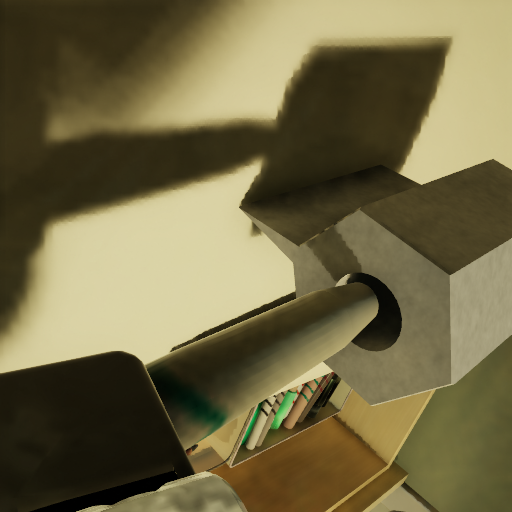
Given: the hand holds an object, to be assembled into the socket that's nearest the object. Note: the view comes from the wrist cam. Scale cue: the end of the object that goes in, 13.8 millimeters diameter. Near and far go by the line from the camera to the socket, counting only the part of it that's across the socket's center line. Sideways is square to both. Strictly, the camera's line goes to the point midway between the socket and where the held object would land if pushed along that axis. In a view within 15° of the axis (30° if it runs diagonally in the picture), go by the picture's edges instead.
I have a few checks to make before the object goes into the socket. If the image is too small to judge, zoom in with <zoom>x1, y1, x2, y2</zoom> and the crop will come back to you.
<zoom>200, 220, 480, 500</zoom>
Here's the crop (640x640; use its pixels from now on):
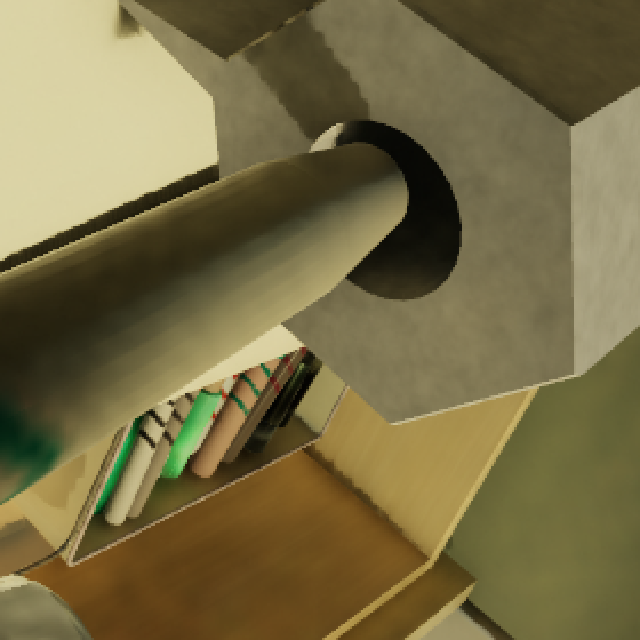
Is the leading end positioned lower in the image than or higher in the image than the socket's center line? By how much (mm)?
higher, 2.3 mm
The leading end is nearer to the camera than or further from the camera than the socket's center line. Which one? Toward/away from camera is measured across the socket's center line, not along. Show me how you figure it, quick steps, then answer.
Leading end at [370, 185], socket at [377, 211]
Gap along the axis ≈ 1.8 mm
Pushed straight in, it lands at [382, 179]
Its miss has a component of 19.6 px nearer to the camera
Scale that way ≈ 8.28 px/mm
Offset = 19.6 / 8.28 = 2.4 mm
Final answer: nearer
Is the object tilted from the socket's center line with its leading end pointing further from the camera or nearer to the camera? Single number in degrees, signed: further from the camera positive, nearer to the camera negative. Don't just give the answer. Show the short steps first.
If it were straight, the object would be seen about 41° from end-on
It's seen about 41° from end-on
Its rear end leans 41 - 41 = 0°
Final answer: 0
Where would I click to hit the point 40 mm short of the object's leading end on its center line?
[43, 360]
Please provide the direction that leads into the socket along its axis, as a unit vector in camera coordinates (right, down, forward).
[0.69, -0.26, 0.67]
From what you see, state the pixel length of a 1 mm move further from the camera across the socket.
8.2
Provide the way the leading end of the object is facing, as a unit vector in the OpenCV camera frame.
[0.70, -0.26, 0.66]
